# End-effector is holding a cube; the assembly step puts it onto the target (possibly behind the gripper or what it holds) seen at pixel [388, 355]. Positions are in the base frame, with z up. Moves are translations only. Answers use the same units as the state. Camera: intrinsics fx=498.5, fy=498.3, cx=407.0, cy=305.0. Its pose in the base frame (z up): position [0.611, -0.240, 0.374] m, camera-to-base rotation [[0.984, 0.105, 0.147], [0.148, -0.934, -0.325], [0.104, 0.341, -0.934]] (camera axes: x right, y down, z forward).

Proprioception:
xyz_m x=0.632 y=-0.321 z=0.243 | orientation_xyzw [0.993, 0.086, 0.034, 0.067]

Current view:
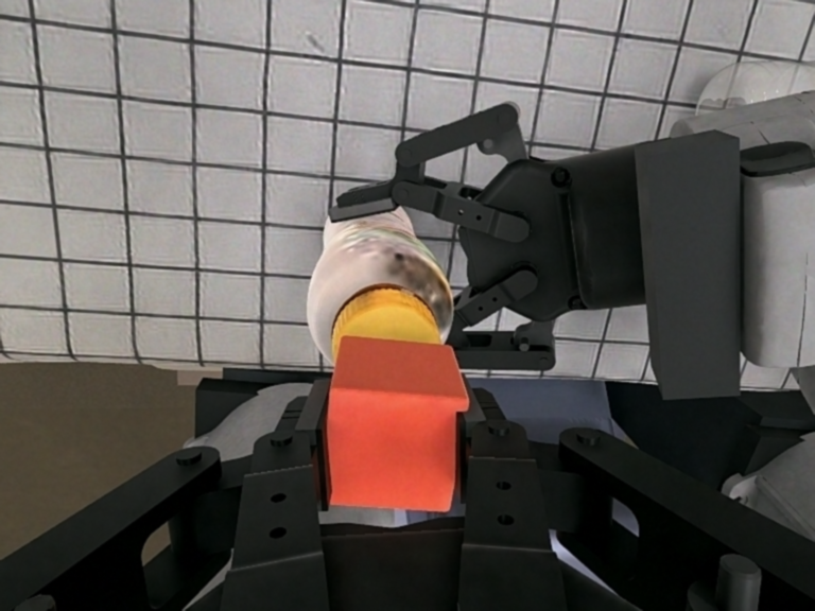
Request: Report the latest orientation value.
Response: [0.993, 0.086, 0.034, 0.067]

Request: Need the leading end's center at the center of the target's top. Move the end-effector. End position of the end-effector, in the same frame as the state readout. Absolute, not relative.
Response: x=0.631 y=-0.316 z=0.229

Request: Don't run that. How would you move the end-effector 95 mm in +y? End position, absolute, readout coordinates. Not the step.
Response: x=0.632 y=-0.226 z=0.243
